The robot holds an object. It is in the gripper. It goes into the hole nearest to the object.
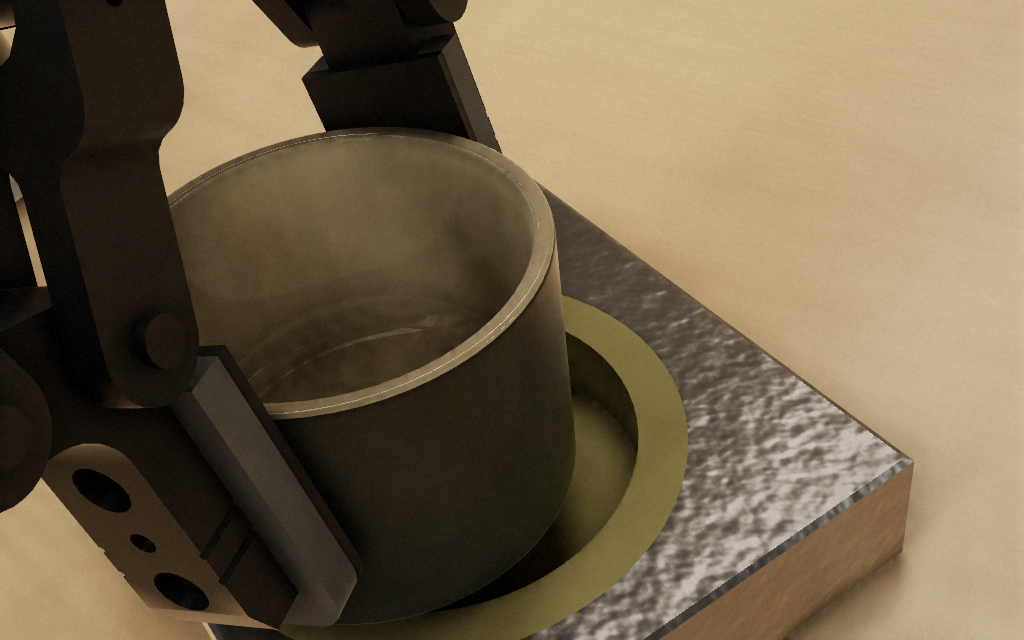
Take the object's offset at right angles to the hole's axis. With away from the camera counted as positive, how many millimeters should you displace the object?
2.8 mm
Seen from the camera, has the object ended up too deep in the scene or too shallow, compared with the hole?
Too shallow
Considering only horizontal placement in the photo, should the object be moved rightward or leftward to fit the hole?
It should be moved rightward.
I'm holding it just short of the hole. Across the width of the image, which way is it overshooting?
To the left.
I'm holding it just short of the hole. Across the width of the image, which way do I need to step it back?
To the right.
